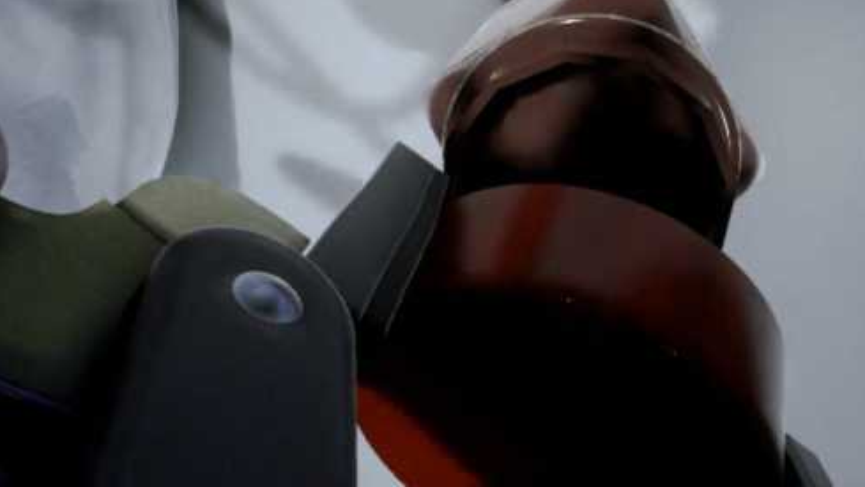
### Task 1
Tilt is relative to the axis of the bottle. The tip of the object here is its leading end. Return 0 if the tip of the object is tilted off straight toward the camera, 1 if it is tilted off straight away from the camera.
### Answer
0
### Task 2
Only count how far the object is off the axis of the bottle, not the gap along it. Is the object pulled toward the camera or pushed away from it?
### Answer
pushed
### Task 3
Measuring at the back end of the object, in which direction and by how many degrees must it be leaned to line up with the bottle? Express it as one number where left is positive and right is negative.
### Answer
-9°
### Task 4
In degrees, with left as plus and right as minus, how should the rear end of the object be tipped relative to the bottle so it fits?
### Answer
-9°
